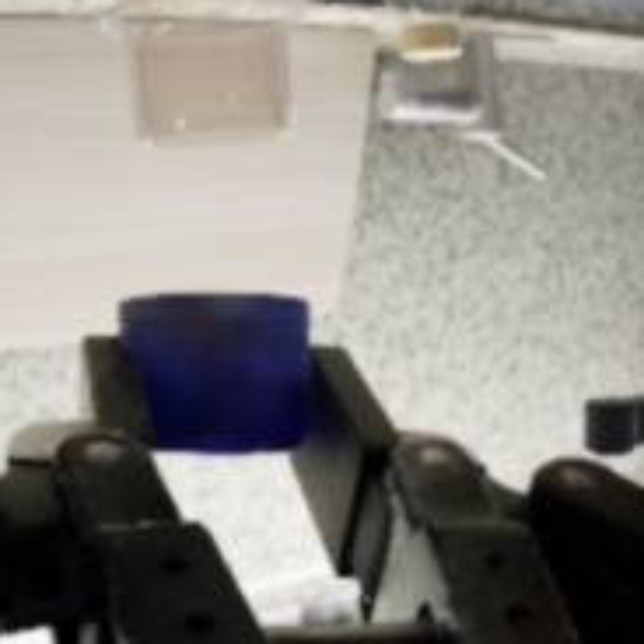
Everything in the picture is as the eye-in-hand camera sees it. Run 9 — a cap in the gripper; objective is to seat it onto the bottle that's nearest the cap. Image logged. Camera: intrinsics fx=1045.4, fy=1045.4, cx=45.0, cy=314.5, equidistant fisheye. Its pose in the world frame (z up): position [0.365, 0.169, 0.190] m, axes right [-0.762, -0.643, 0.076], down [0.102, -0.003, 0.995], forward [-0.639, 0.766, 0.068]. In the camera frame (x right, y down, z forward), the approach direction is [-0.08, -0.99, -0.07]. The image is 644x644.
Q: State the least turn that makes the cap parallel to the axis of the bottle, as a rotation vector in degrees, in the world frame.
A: [-4, -10, 0]
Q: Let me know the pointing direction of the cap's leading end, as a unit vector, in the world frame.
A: [-0.17, 0.07, -0.98]
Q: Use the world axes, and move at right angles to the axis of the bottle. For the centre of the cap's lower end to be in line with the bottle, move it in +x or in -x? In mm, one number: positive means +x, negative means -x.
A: +5
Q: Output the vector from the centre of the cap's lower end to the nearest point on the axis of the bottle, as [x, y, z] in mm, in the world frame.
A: [4.8, -6.8, 0.0]
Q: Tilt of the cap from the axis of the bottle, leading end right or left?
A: right
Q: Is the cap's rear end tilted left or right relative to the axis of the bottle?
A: left
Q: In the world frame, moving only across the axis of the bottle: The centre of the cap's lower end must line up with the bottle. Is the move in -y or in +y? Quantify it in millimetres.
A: 7 mm -y
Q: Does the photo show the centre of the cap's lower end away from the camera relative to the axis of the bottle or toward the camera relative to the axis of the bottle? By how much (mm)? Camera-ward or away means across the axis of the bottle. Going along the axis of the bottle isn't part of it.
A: Can't tell exactly from this view: somewhere between 4 mm toward and 22 mm away. A closer look or another angle would help.
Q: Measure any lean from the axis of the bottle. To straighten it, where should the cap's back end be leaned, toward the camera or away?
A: It should be leaned away from the camera.
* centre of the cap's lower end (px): (214, 303)
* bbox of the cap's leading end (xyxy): [117, 291, 309, 313]
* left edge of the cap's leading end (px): (118, 303)
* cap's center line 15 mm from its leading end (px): (213, 398)
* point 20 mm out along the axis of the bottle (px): (225, 272)
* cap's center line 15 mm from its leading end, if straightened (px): (219, 396)
